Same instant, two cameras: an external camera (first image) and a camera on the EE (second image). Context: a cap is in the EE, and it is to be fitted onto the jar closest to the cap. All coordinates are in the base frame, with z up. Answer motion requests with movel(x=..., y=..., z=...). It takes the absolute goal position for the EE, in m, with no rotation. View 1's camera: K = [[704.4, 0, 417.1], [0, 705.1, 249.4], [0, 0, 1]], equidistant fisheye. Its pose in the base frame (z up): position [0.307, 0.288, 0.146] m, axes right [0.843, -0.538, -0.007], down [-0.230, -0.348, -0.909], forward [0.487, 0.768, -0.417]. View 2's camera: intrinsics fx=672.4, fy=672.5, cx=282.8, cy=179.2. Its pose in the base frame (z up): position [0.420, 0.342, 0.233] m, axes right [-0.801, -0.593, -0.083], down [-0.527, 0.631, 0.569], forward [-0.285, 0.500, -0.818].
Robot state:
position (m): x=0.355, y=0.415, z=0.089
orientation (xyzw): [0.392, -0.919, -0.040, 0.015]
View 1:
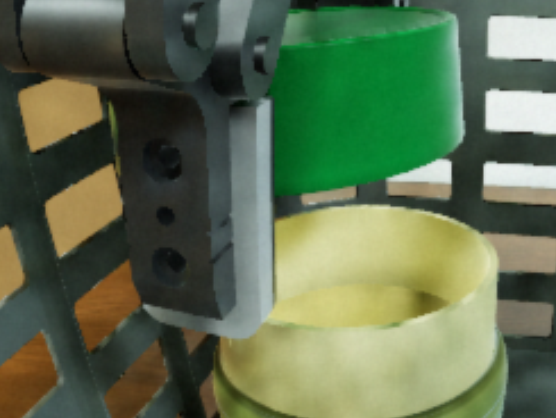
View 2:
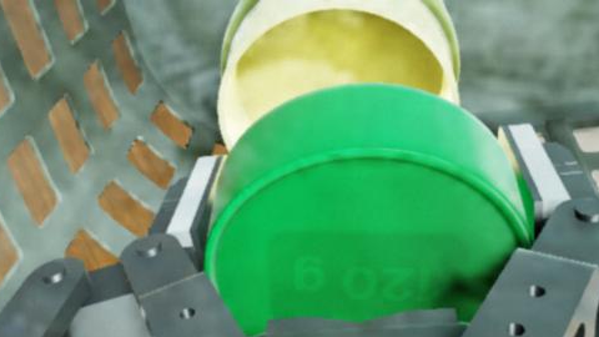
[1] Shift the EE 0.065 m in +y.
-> movel(x=0.355, y=0.480, z=0.089)
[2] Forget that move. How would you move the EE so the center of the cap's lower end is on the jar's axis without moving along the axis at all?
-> movel(x=0.366, y=0.412, z=0.089)
